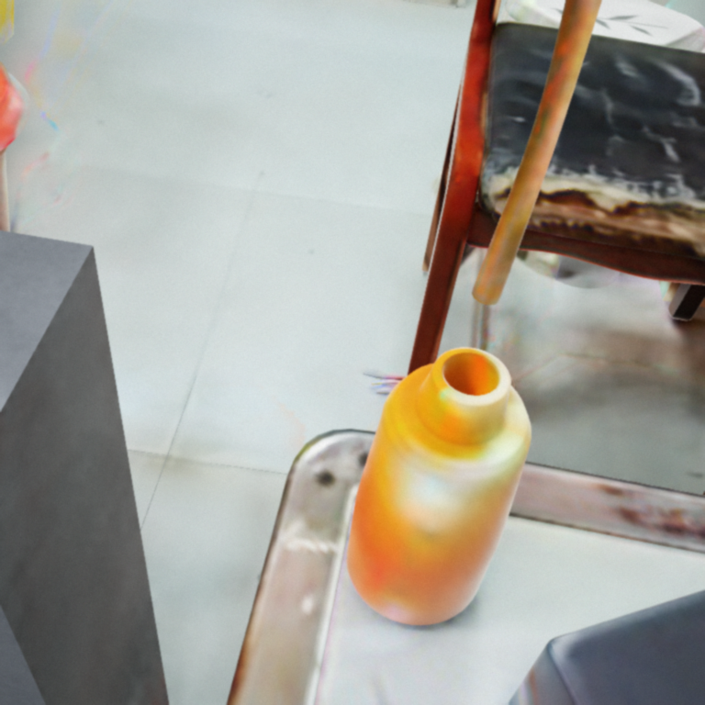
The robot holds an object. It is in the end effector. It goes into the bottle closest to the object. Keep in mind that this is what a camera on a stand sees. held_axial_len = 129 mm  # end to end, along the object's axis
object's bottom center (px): (484, 298)
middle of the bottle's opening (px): (471, 374)
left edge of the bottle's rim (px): (443, 365)
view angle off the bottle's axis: 44 degrees
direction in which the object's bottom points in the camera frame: [-0.12, 0.67, 0.74]
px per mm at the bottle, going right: 3.9
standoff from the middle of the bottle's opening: 25.8 mm
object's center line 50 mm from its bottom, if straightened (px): (540, 107)
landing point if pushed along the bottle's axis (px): (463, 370)

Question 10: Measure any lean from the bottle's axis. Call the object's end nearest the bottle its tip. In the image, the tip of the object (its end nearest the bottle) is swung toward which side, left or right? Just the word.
left

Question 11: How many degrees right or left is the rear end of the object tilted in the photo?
2° right.
